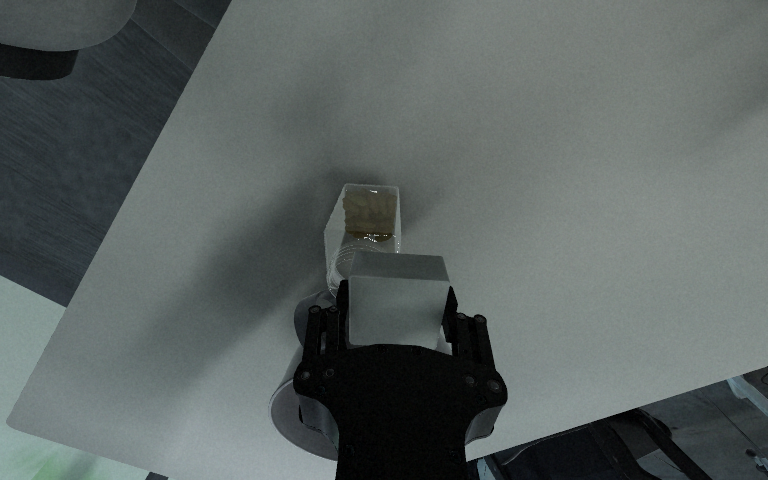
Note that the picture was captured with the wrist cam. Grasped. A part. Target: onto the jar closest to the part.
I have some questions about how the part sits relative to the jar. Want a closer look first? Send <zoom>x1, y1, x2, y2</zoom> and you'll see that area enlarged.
<zoom>260, 140, 500, 380</zoom>
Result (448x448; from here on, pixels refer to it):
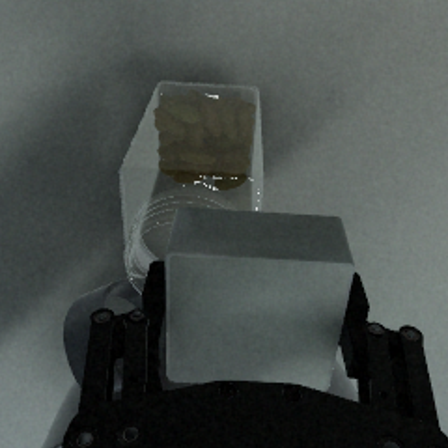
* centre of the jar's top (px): [184, 268]
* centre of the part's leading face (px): [253, 276]
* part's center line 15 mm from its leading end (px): [253, 305]
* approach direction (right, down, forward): [0.03, -0.53, 0.85]
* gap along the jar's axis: 0.44 cm
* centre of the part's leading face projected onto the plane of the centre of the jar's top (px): [253, 268]
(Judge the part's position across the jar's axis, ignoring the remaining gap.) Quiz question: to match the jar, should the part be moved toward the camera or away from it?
Away from it
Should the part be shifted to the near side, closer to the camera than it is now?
No
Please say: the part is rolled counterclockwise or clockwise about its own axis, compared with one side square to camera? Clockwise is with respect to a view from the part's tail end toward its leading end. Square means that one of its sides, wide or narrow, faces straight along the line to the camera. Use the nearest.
clockwise
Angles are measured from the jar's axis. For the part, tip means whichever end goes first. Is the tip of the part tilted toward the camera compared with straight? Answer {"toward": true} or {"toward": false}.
{"toward": false}
